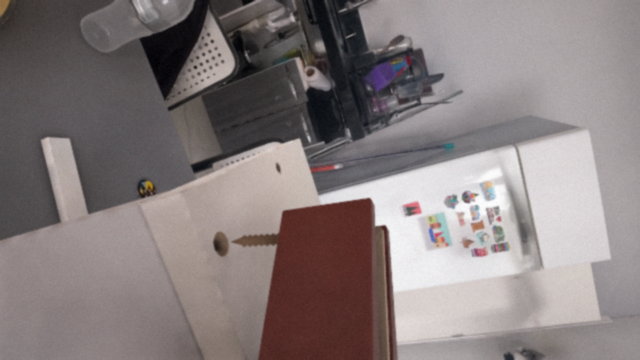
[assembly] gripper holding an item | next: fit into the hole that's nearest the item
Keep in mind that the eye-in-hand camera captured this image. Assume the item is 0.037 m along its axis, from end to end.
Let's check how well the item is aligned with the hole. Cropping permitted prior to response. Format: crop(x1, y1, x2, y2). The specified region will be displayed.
crop(170, 200, 290, 320)
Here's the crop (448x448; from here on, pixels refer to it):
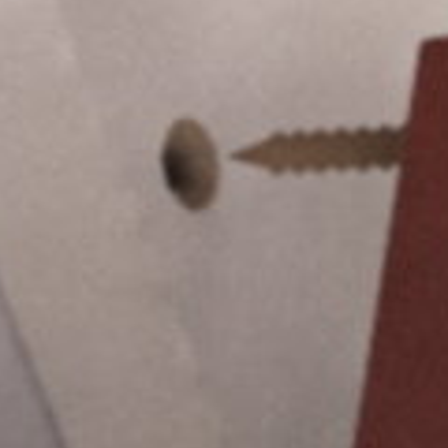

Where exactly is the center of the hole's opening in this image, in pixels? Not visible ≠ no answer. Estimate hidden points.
(191, 164)

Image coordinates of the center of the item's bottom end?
(225, 156)

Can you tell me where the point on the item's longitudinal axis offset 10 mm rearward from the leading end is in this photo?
(340, 150)

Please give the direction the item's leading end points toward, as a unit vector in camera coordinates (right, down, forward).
[-0.94, 0.10, 0.32]

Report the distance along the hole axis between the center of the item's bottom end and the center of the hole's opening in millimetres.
5.8 mm

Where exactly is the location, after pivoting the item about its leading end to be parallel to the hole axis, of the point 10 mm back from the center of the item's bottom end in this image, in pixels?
(338, 130)

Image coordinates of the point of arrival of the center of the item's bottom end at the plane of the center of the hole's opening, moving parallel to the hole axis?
(162, 170)

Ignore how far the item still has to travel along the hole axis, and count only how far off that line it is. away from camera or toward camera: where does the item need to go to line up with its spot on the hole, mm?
away from camera, 3.9 mm

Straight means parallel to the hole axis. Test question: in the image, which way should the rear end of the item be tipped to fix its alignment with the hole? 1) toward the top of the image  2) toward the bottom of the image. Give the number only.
1

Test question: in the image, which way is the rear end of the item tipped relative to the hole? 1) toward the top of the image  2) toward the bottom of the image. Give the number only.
2
